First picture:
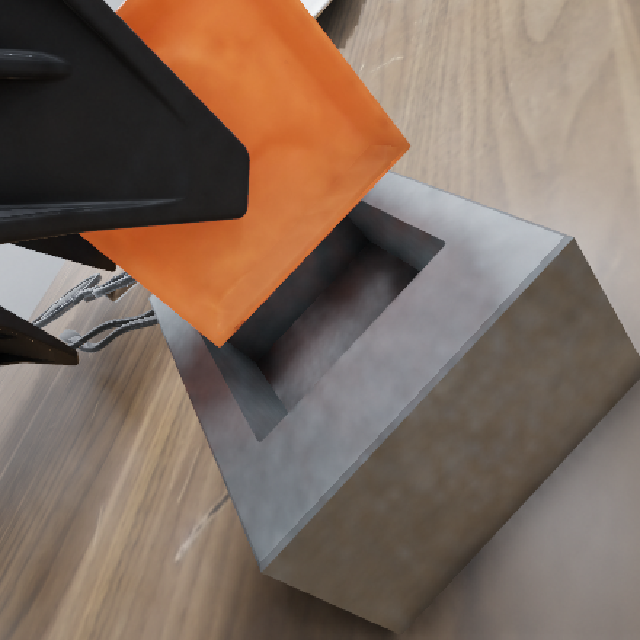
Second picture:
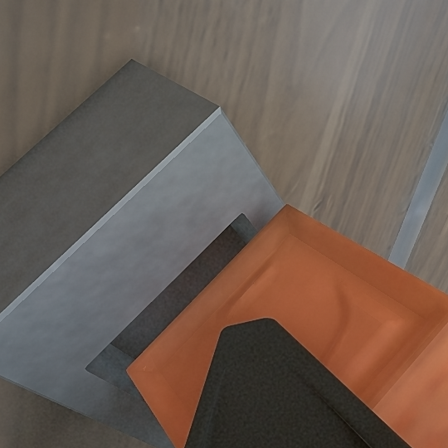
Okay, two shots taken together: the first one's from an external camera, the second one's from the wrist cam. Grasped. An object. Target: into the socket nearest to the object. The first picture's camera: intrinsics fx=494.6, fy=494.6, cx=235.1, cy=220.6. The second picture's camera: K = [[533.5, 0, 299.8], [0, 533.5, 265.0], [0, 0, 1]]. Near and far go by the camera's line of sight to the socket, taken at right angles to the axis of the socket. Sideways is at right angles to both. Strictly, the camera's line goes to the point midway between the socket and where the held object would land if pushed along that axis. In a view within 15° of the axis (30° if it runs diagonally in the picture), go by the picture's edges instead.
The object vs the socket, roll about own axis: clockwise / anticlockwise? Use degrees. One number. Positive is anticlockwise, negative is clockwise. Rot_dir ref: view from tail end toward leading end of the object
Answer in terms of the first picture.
0
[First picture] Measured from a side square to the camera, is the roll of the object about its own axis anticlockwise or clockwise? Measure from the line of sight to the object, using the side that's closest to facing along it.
Anticlockwise
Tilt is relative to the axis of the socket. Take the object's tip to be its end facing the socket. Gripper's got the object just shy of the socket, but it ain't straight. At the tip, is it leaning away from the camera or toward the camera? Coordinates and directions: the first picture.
Toward
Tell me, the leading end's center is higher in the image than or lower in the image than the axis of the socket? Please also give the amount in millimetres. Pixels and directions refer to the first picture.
Higher, 8.3 mm
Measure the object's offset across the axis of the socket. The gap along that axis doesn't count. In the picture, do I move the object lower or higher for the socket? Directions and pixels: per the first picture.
Move it lower in the picture.
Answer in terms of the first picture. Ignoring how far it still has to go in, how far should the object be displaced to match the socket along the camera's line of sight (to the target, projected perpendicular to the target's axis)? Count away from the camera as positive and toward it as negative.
-4.6 mm
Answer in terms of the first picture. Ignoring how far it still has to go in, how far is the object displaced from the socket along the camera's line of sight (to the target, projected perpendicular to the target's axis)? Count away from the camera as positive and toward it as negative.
+4.6 mm
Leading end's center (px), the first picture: (269, 215)
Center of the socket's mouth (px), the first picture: (292, 284)
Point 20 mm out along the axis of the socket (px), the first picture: (240, 236)
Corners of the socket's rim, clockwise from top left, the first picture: (314, 177), (447, 242), (259, 444), (188, 312)
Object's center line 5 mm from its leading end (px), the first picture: (255, 201)
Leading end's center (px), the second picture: (265, 337)
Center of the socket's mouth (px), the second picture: (219, 334)
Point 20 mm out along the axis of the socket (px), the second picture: (258, 376)
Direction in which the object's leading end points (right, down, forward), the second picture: [-0.58, -0.40, 0.71]
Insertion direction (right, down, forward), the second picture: [-0.62, -0.47, 0.63]
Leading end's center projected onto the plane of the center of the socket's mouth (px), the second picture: (233, 306)
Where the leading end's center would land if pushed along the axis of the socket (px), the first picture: (307, 253)
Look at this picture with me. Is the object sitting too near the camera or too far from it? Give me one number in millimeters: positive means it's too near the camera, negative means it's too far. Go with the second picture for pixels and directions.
+4.6 mm
